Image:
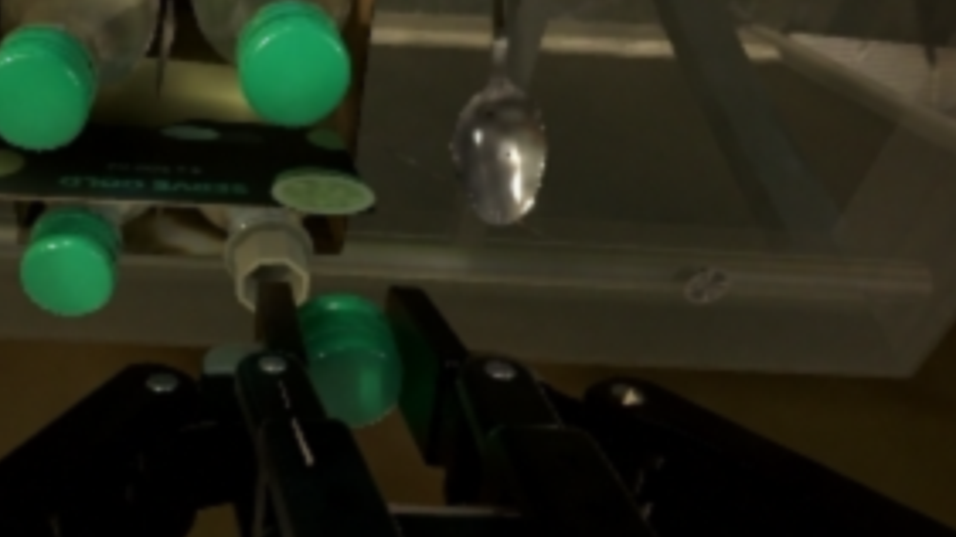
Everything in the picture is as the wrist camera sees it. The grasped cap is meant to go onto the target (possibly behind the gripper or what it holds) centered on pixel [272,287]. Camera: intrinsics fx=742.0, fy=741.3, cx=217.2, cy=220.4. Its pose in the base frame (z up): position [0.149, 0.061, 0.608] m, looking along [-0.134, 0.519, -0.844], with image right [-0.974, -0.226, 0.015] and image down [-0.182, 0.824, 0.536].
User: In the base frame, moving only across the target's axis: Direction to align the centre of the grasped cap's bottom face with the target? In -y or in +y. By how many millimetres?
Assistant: +y, 13 mm

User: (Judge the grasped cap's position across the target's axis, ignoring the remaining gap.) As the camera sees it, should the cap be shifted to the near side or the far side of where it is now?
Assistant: the far side

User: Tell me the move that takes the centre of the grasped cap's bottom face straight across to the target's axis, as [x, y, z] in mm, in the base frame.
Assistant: [8.3, 13.1, 0.0]

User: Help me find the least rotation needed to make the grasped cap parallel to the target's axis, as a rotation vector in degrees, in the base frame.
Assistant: [1, 0, 0]

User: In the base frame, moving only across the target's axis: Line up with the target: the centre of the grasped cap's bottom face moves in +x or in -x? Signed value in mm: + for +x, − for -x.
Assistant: 8

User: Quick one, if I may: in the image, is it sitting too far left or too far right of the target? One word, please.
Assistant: right

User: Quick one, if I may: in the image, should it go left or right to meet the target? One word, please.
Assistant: left
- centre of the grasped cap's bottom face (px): x=334, y=336
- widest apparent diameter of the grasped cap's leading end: 112 px
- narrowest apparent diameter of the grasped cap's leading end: 82 px
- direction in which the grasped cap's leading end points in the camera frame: [-0.01, -0.55, 0.83]
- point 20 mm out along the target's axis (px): x=278, y=336
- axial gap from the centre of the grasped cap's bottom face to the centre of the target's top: 32 mm
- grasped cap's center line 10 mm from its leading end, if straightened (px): x=341, y=366
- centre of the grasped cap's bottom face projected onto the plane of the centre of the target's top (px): x=316, y=254
